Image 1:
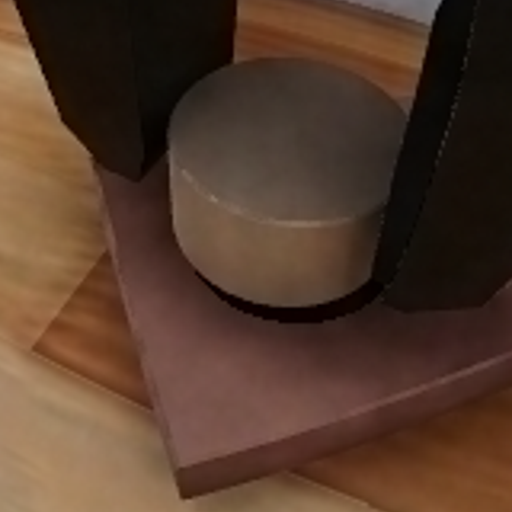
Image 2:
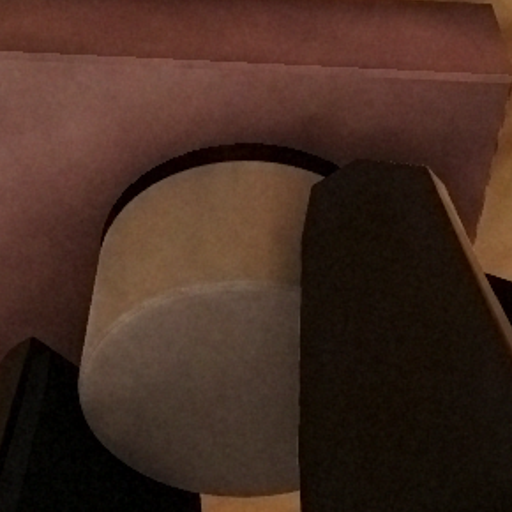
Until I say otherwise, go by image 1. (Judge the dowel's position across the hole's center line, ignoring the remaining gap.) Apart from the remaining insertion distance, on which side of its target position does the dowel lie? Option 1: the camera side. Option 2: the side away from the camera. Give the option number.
1
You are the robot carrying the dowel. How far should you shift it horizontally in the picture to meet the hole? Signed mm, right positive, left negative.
+1 mm
